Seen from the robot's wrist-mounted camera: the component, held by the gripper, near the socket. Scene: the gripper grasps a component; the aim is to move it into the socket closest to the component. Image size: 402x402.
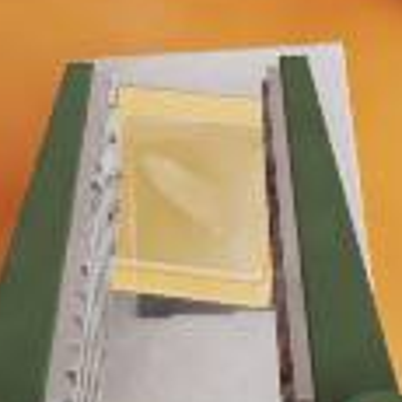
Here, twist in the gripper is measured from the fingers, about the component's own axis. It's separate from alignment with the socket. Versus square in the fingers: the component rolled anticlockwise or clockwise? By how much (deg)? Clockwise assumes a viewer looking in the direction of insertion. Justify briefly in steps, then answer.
Across its leading end, its midline runs from (109, 194) to (276, 214)
Square in the fingers, that would run from (108, 206) to (277, 201)
So it's rolled about 8° clockwise
So: 8° clockwise

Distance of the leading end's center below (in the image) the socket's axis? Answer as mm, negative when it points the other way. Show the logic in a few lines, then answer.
Leading end at (192, 204), socket at (218, 213)
Gap along the axis ≈ 1.3 mm
Pushed straight in, it lands at (192, 206)
Its miss has a component of 8.1 px toward the top of the picture
Scale that way ≈ 5.77 px/mm
Offset = 8.1 / 5.77 = 1.4 mm
So: -1.4

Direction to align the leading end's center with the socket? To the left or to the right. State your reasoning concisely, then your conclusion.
Leading end at (192, 204), socket at (218, 213)
Gap along the axis ≈ 1.3 mm
Pushed straight in, it lands at (192, 206)
Its miss has a component of 25.7 px to the left
Scale that way ≈ 5.72 px/mm
Offset = 25.7 / 5.72 = 4.5 mm
So: Right

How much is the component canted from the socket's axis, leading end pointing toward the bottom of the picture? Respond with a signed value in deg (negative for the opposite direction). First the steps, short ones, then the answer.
Leading end at (192, 204)
10 mm back along its center line: (189, 188)
If it were straight, that would be at (189, 189)
The difference has a component of 1.1 px toward the top of the picture
At about 5.99 px/mm, that's 1.1 / 5.99 = 0.2 mm
Its tail end leans asin(0.2 / 10) = 1° that way, so its leading end points toward the bottom of the picture
So: 1

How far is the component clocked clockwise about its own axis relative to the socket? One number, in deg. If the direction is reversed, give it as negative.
10

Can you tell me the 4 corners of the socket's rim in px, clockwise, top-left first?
(128, 127), (298, 116), (317, 308), (133, 318)

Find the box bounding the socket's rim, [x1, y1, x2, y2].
[128, 116, 317, 318]
